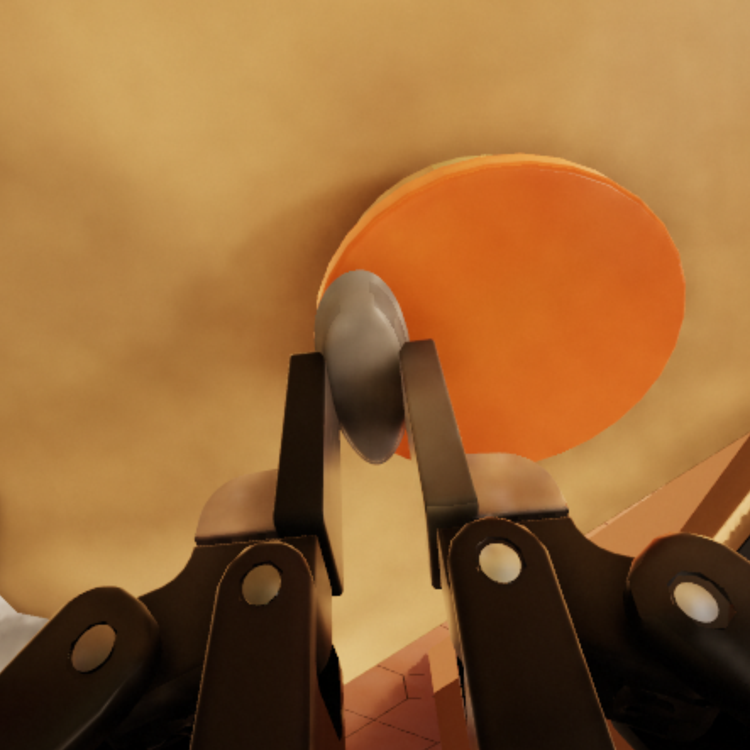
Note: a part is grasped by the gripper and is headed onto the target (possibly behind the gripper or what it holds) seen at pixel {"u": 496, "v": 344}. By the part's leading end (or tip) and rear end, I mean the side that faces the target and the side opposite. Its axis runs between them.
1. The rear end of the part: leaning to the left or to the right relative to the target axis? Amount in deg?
0°

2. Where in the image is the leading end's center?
(367, 378)

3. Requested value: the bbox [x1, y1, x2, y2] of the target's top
[314, 164, 688, 472]

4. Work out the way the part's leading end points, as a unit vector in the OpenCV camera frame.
[0.01, -0.47, 0.88]

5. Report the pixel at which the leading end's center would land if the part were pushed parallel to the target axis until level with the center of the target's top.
(365, 358)
